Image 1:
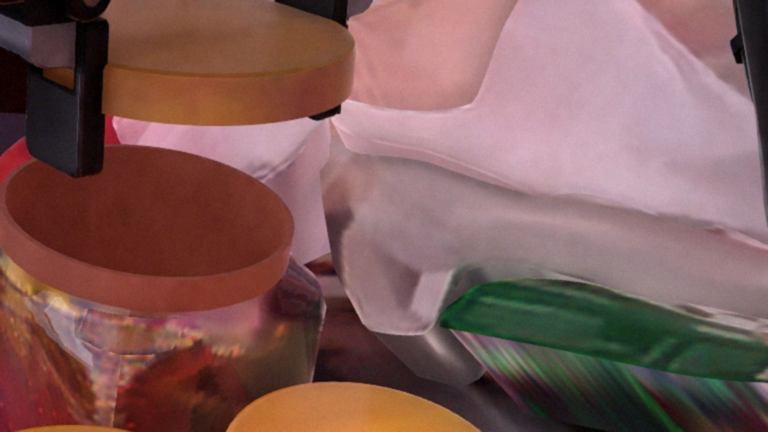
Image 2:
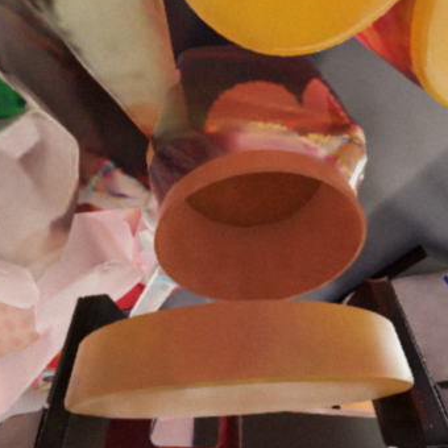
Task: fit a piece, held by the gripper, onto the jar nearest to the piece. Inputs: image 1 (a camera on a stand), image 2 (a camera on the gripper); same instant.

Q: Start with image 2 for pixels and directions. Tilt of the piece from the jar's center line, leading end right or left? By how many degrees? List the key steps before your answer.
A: Leading end at [239, 355]
10 mm back along its center line: [241, 398]
If it were straight, that would be at [240, 397]
The difference has a component of 0.2 px right
At about 3.99 px/mm, that's 0.2 / 3.99 = 0.1 mm
Its tail end leans asin(0.1 / 10) = 1° that way, so its leading end points left
Answer: left, 1°
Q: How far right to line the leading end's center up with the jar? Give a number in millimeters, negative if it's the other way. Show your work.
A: Leading end at [239, 355], jar at [259, 253]
Gap along the axis ≈ 34.6 mm
Pushed straight on, it lands at [234, 254]
Its miss has a component of 25.2 px left
Scale that way ≈ 2.79 px/mm
Offset = 25.2 / 2.79 = 9.0 mm
Answer: 9.0
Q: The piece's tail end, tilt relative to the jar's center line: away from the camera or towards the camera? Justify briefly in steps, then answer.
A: Leading end at [239, 355]
10 mm back along its center line: [241, 398]
If it were straight, that would be at [240, 397]
The difference has a component of 1.2 px away from the camera
At about 1.01 px/mm, that's 1.2 / 1.01 = 1.2 mm
Its tail end leans asin(1.2 / 10) = 7° that way, so its leading end points towards the camera
Answer: away
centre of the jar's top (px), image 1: [149, 206]
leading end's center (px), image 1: [193, 74]
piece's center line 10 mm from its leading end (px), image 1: [195, 34]
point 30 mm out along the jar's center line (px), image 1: [163, 97]
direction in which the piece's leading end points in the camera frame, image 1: [-0.08, 0.93, 0.37]
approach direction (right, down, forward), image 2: [-0.04, -0.72, 0.69]
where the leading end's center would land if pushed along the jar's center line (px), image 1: [176, 199]
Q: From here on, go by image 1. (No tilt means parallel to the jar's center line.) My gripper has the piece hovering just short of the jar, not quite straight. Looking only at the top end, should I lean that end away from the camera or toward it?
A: Toward the camera.
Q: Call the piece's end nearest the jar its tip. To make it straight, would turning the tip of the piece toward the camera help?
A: No
